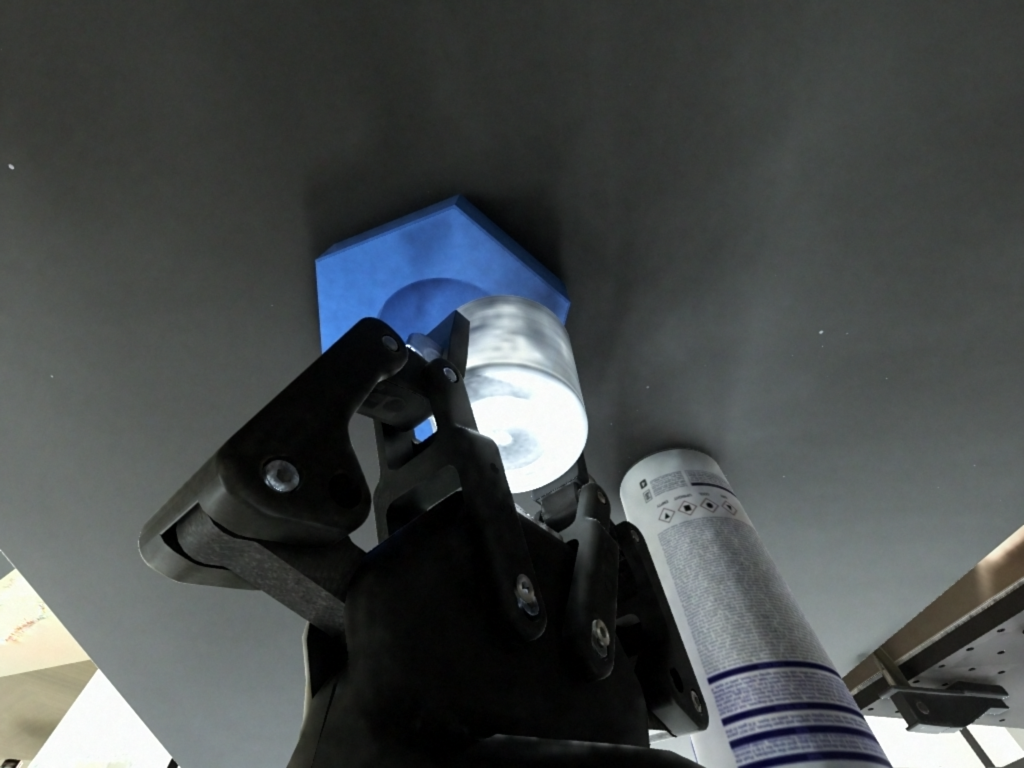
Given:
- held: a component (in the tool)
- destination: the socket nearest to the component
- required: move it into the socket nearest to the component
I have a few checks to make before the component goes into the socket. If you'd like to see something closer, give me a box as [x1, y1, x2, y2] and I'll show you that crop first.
[250, 140, 680, 570]
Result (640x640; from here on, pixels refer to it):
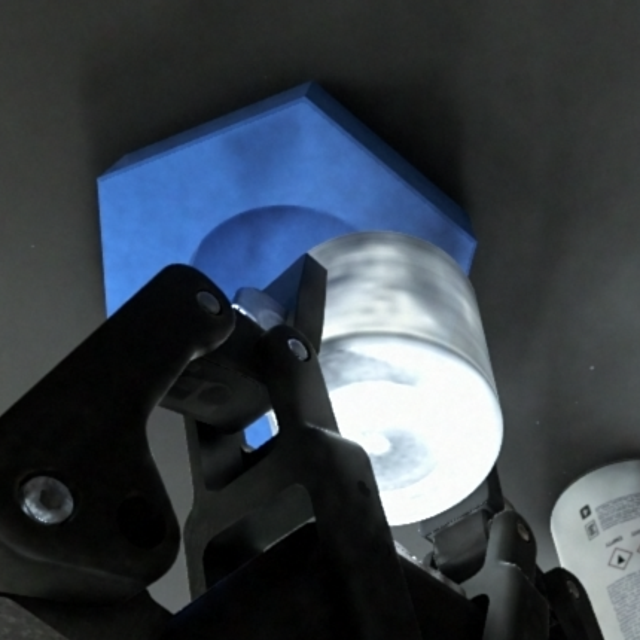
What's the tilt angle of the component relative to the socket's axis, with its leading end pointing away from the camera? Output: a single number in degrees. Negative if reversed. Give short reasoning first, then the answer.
If it were straight, the component would be seen about 30° from end-on
It's seen about 33° from end-on
Its back end leans 33 - 30 = 3° away from the camera, so its leading end points toward the camera
Final answer: -3
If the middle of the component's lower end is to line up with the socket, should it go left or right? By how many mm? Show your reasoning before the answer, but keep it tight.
Leading end at (368, 324), socket at (283, 307)
Gap along the axis ≈ 2.4 mm
Pushed straight in, it lands at (368, 320)
Its miss has a component of 85.9 px right
Scale that way ≈ 3.46 px/mm
Offset = 85.9 / 3.46 = 24.8 mm
Final answer: Left, 24.8 mm
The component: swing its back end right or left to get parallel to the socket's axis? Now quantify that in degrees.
Left, 1°
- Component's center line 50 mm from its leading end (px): (365, 445)
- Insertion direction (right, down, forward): [-0.01, -0.55, 0.84]
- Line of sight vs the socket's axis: 30°
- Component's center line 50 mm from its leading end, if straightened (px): (364, 435)
